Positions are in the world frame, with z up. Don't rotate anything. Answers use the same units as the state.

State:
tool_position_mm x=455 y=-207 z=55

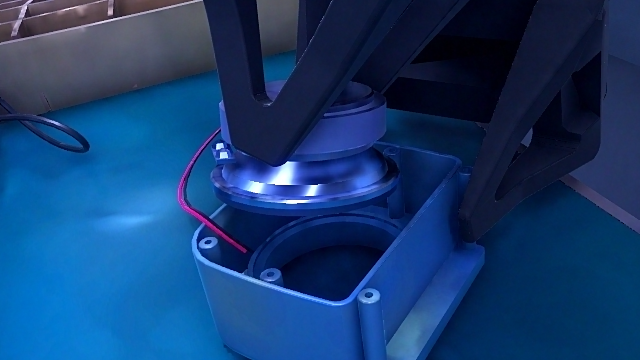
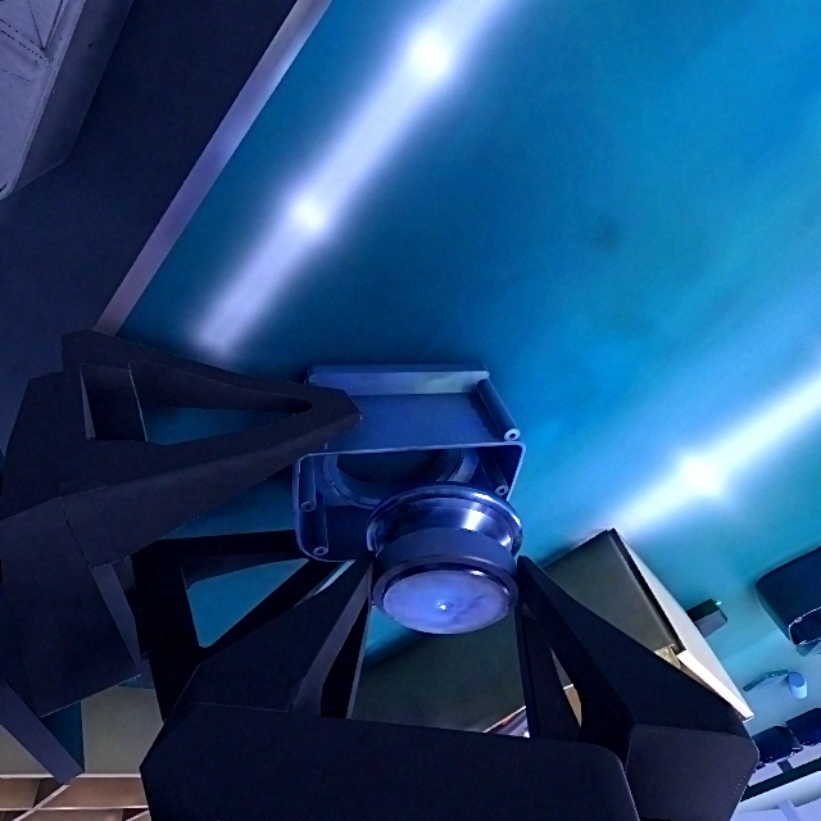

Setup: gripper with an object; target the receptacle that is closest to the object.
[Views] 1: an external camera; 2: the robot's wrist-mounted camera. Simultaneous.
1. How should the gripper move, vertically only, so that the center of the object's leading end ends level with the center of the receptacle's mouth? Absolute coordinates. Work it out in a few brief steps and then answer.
Now at x=455 y=-207 z=55
Move by x=0 y=0 z=-13
x: 455 + 0 = 455
y: -207 + 0 = -207
z: 55 - 13 = 42
Answer: x=455 y=-207 z=42
